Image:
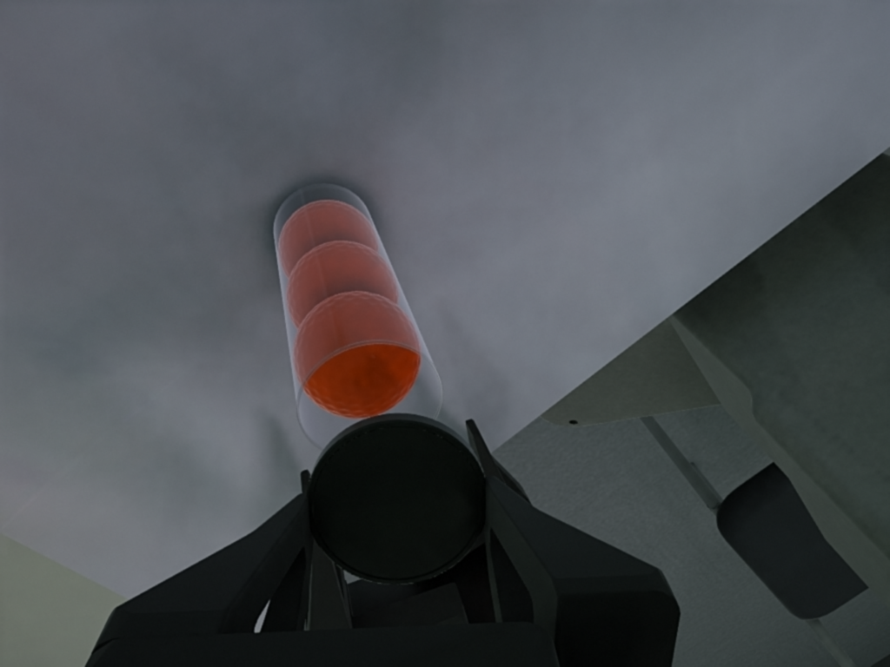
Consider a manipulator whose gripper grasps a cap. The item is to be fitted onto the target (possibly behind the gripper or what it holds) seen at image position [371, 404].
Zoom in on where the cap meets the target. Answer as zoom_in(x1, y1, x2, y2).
zoom_in(160, 240, 570, 650)
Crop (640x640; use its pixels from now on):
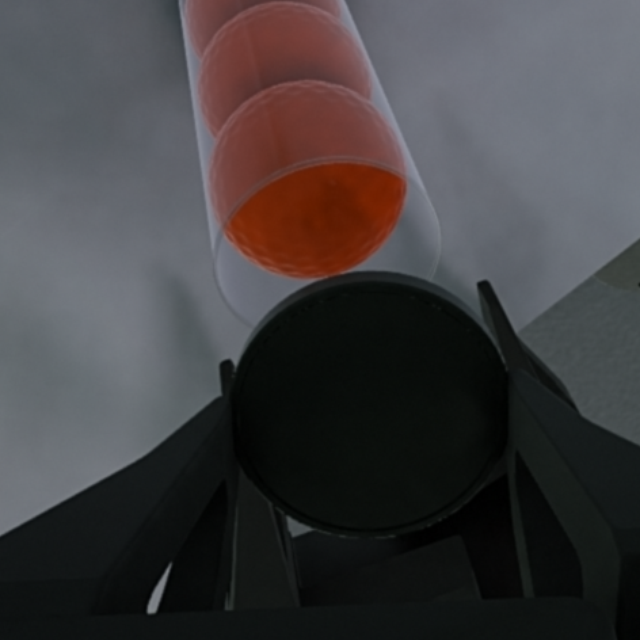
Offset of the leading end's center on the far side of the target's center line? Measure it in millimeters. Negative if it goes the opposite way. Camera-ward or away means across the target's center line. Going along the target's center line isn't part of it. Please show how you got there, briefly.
Leading end at x=371, y=400, target at x=330, y=257
Gap along the axis ≈ 40.3 mm
Pushed straight on, it lands at x=331, y=257
Its miss has a component of 0.7 px away from the camera
Scale that way ≈ 3.94 px/mm
Offset = 0.7 / 3.94 = 0.2 mm
=> 0.2
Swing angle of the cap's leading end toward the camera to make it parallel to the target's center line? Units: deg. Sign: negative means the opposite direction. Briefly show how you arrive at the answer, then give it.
If it were straight, the cap would be seen about 46° from end-on
It's seen about 28° from end-on
Its tail end leans 46 - 28 = 18° toward the camera, so its leading end points away from the camera
=> 18
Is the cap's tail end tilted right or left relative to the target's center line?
Left
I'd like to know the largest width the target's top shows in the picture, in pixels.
235 px
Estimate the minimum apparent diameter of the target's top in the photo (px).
182 px
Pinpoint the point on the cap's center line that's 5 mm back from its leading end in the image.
x=371, y=415
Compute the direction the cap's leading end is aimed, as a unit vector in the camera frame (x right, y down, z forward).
[-0.07, -0.26, 0.96]
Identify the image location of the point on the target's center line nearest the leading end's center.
x=370, y=400
